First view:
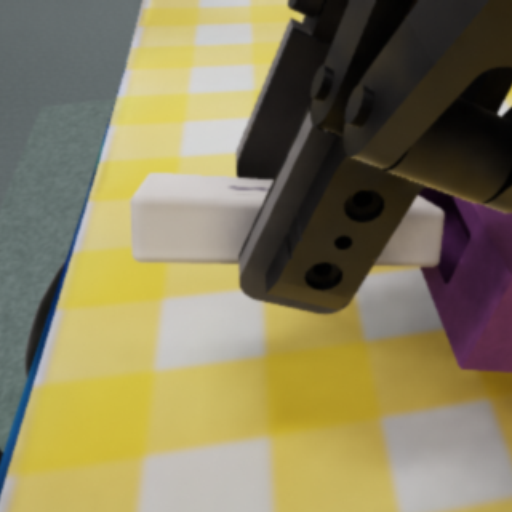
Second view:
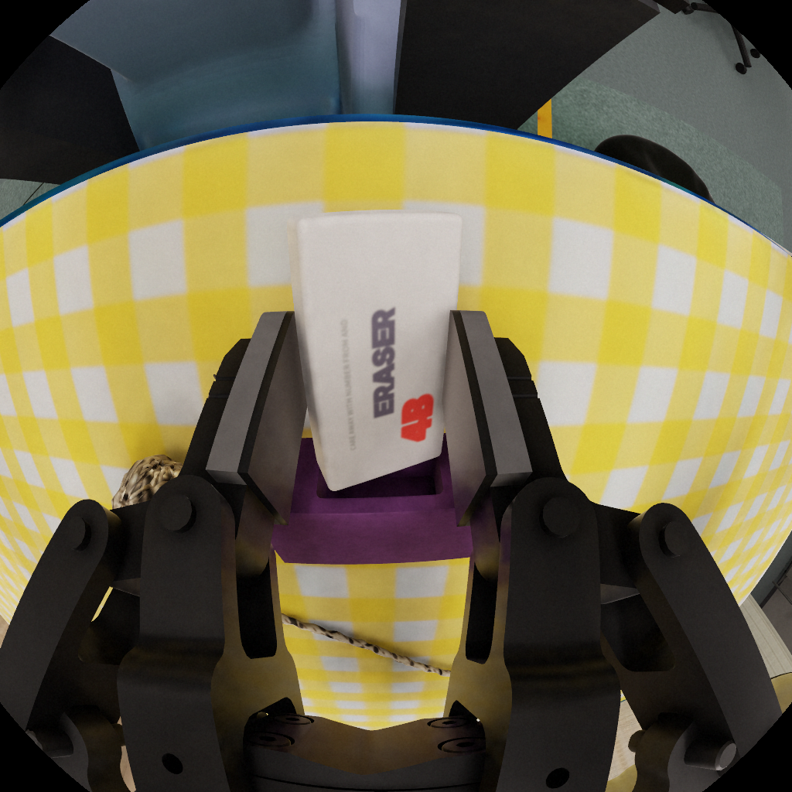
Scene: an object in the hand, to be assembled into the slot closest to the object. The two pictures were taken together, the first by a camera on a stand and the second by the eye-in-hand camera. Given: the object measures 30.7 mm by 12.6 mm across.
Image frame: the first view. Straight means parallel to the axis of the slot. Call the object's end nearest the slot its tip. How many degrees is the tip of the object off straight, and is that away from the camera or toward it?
6°, toward the camera

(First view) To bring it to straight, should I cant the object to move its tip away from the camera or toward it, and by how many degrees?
Tip away from the camera, 6°

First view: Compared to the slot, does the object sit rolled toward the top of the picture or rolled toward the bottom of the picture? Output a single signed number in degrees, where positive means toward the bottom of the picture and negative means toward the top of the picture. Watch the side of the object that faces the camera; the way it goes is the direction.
-23

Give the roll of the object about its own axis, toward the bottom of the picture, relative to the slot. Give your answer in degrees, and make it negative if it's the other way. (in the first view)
-23

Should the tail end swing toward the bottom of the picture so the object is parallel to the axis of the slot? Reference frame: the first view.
no

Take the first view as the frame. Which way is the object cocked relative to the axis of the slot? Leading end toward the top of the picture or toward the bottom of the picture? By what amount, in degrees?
up, 7 degrees

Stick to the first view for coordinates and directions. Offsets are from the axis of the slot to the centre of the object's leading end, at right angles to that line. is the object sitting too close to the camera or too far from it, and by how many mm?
too far from the camera, 1.5 mm

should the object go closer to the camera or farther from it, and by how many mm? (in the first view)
closer to the camera, 1.5 mm

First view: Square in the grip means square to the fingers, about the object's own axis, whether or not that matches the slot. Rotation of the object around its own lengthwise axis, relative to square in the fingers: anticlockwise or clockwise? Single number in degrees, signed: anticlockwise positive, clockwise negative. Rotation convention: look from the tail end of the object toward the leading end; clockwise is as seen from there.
25
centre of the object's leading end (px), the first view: (422, 223)
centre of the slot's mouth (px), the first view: (438, 218)
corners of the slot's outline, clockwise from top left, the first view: (431, 156), (472, 235), (446, 287), (411, 204)
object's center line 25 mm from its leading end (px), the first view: (312, 219)
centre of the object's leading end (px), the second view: (379, 460)
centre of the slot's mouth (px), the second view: (379, 474)
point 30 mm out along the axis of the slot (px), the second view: (373, 387)
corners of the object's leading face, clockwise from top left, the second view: (316, 461), (419, 430), (443, 457), (330, 495)
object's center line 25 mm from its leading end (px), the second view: (377, 375)
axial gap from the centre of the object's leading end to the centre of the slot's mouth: 3.0 mm
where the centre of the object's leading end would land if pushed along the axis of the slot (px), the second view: (380, 466)
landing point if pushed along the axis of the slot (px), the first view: (434, 225)

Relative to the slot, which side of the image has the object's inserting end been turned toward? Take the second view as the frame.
Left

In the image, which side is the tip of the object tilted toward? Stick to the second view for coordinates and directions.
Left
